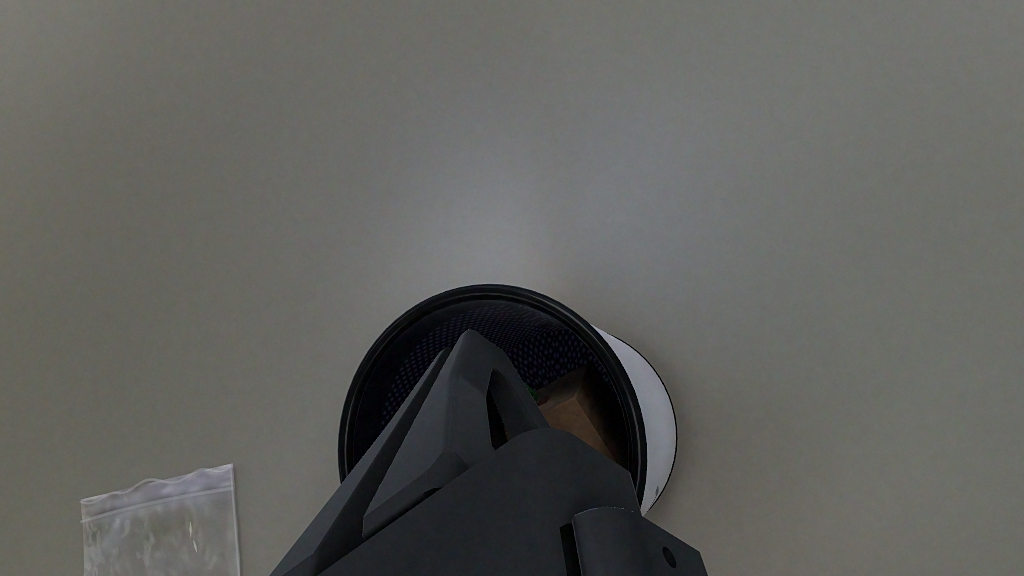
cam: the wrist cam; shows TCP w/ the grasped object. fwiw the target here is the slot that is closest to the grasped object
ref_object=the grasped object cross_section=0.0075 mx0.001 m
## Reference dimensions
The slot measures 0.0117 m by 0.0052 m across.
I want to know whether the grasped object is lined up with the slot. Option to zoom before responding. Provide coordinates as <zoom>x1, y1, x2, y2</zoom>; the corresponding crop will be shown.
<zoom>490, 360, 590, 460</zoom>
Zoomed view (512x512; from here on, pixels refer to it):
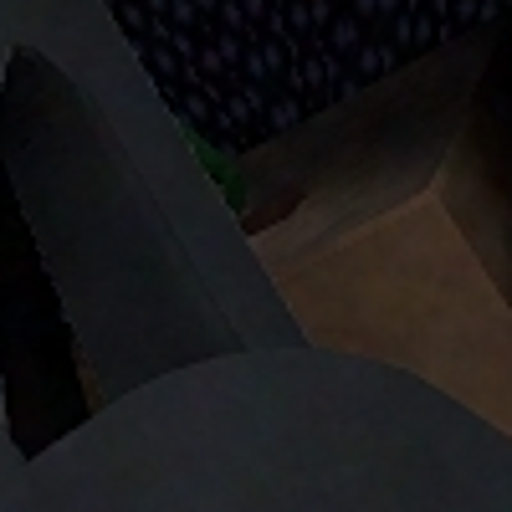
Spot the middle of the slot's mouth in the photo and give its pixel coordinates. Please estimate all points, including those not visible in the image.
(224, 239)
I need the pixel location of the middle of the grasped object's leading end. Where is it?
(226, 226)
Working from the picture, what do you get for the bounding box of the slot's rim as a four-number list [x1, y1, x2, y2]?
[131, 178, 316, 300]
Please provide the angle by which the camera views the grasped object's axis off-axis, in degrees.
61 degrees
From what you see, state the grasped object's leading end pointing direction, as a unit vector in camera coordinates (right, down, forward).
[0.70, 0.63, 0.34]
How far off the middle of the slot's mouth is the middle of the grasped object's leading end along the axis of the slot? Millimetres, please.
1.4 mm
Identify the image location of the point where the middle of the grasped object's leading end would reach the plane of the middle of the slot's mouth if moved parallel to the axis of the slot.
(239, 247)
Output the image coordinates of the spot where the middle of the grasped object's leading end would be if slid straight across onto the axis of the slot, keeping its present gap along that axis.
(211, 219)
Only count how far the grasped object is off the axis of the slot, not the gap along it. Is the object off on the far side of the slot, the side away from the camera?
No
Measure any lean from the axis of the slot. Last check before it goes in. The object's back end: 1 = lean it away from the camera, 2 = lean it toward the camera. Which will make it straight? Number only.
1
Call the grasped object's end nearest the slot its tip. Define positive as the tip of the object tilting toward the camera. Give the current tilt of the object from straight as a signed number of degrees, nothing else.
-18
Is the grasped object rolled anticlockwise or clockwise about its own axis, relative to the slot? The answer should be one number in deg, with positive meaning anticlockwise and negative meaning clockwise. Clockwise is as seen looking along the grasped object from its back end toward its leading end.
-11
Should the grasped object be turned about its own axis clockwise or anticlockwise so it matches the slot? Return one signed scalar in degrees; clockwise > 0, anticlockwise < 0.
-11
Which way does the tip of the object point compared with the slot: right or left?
Right
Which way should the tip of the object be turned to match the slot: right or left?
Left
